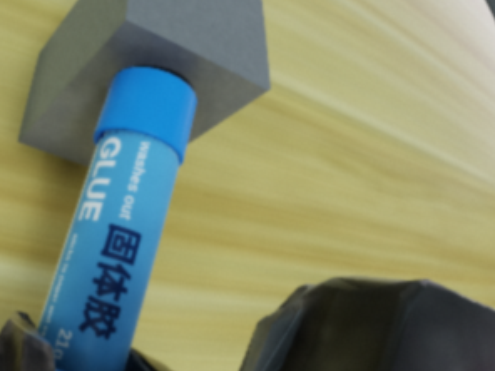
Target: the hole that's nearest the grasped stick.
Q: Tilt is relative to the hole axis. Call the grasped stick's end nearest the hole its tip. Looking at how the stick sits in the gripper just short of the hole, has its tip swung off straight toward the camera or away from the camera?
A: Its tip has swung 4.2° toward the camera.

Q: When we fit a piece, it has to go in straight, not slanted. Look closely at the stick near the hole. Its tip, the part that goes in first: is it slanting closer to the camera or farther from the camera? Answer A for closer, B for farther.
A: A

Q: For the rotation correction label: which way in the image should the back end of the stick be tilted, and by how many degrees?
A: Right, 9.9°

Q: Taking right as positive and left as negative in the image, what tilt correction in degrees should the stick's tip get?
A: -9.9°

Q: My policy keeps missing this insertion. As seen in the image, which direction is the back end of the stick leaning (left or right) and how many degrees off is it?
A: Left, 9.9 degrees

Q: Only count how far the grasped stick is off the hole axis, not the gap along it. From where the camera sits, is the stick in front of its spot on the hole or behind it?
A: in front

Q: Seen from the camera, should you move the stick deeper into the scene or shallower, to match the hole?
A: Deeper

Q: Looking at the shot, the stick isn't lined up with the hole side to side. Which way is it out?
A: Right

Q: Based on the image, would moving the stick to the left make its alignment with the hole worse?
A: No

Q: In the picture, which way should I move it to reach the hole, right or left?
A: left
